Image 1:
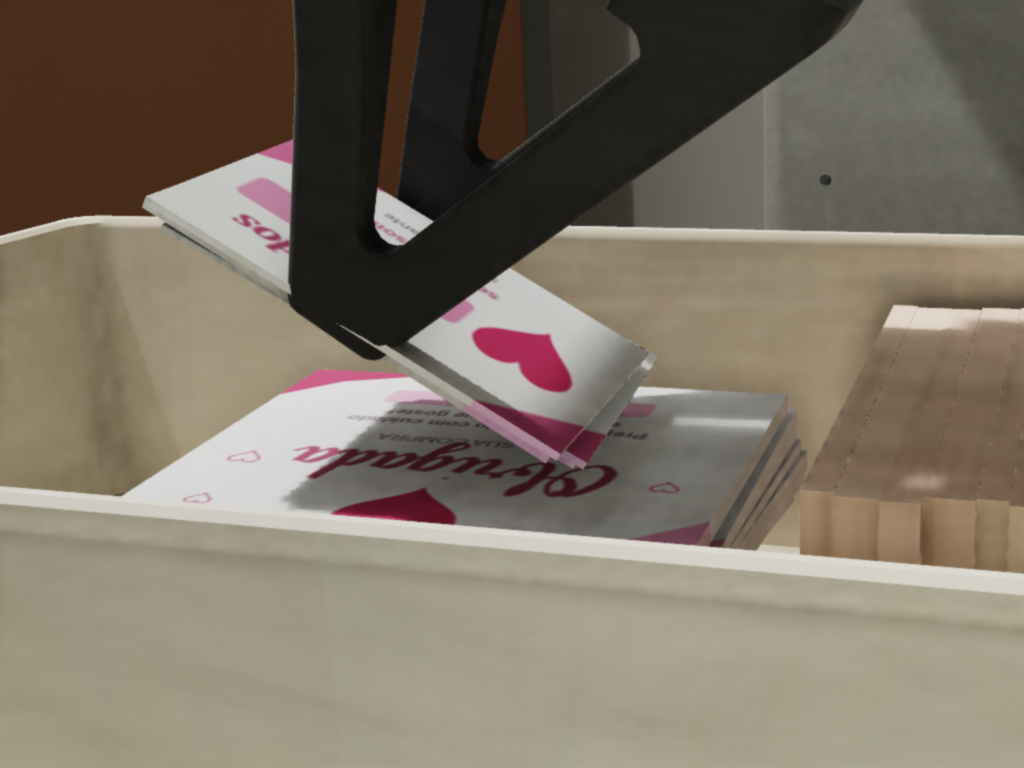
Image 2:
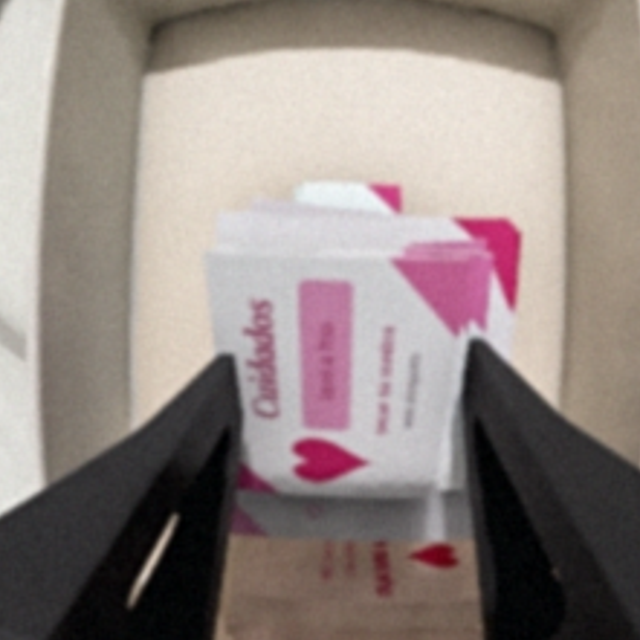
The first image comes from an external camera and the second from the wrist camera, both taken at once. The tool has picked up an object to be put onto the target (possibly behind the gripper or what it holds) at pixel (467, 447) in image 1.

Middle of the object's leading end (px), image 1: (424, 301)
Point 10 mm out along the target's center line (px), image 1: (463, 382)
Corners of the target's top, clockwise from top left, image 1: (93, 512), (318, 366), (790, 391), (685, 566)
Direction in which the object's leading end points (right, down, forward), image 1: [-0.43, 0.80, 0.43]
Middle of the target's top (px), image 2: (359, 389)
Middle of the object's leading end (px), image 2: (366, 387)
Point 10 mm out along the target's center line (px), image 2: (360, 399)
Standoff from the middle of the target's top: 21.8 mm
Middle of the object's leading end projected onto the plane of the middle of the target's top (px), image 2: (364, 365)
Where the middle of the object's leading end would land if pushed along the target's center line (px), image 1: (434, 443)
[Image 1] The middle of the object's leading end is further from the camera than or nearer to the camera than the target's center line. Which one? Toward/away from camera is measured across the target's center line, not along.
Further
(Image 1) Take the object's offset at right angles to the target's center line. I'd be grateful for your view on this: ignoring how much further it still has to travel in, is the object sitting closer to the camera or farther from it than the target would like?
farther
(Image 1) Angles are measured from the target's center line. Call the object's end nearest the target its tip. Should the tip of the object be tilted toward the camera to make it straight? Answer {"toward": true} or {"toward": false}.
{"toward": true}
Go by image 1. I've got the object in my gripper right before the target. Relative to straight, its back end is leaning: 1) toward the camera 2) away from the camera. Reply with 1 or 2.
1
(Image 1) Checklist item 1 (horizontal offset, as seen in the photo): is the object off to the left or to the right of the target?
Left
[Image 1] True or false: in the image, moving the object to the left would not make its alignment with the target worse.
False
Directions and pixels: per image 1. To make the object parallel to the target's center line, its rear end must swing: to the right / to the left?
Left
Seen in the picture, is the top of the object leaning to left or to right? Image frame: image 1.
right
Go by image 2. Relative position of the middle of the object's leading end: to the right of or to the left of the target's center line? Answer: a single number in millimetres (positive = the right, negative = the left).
+1.0
